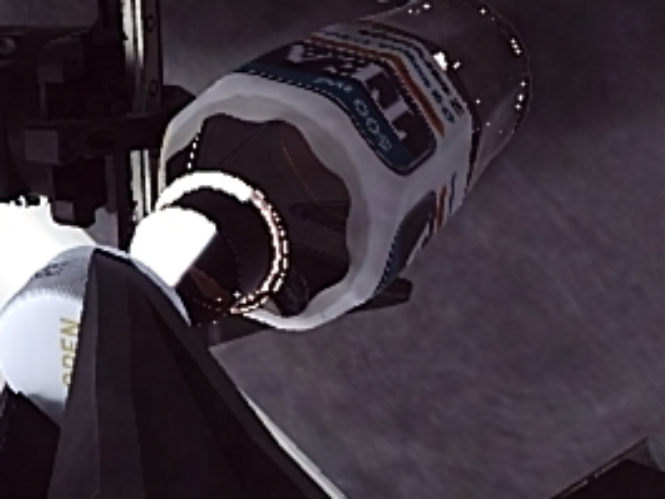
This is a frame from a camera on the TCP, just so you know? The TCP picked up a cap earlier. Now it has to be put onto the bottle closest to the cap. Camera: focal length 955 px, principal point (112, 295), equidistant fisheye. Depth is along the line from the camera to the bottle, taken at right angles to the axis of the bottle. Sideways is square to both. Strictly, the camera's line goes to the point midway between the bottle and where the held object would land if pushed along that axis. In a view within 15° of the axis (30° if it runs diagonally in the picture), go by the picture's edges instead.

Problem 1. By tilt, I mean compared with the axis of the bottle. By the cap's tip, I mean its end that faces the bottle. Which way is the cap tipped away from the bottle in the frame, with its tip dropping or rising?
rising
